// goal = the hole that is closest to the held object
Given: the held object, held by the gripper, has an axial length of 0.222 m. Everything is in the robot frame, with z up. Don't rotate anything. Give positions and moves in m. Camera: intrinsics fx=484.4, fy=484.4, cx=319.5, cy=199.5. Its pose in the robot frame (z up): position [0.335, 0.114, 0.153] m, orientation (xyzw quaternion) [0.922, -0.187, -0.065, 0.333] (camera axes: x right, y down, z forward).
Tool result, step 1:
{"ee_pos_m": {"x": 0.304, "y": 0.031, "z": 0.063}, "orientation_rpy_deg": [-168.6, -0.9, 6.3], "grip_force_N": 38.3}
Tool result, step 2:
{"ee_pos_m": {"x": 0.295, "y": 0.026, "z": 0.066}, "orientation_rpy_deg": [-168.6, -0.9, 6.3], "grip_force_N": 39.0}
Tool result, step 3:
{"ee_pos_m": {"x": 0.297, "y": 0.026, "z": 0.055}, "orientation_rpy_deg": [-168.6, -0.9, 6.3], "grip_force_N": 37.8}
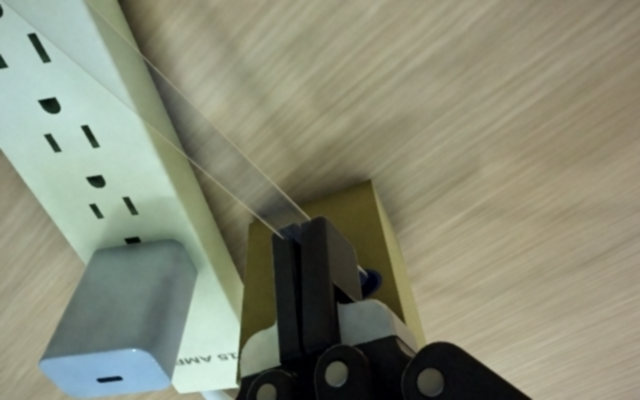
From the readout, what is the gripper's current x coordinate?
0.297
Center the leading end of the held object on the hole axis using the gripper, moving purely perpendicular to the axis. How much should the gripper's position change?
{"x": 0.000, "y": 0.000, "z": 0.000}
